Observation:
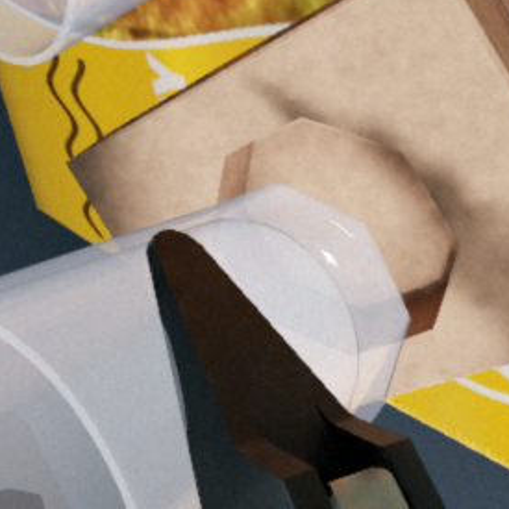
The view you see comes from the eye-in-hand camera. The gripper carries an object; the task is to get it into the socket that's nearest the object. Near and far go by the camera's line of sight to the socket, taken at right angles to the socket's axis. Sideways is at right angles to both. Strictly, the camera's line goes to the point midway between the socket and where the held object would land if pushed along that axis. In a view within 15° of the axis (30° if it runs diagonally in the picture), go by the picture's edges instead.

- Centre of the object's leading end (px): [302, 297]
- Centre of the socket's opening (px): [326, 240]
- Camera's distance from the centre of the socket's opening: 16.0 cm
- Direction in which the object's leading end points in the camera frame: [0.57, -0.15, 0.80]
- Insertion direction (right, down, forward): [0.43, -0.31, 0.85]
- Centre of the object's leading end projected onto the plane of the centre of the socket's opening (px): [313, 281]
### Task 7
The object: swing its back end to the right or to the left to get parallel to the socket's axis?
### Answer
Right
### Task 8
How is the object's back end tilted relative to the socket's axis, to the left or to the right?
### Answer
Left
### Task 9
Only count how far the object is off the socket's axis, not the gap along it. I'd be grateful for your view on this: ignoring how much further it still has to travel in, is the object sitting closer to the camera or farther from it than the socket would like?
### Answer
farther
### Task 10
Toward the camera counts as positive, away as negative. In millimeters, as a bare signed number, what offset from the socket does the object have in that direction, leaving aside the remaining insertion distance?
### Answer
-9
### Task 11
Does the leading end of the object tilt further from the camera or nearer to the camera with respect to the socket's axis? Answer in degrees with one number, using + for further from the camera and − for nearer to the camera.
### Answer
2
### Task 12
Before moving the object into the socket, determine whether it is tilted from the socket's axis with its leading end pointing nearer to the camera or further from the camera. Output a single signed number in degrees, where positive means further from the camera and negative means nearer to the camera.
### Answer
2
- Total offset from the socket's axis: 9 mm
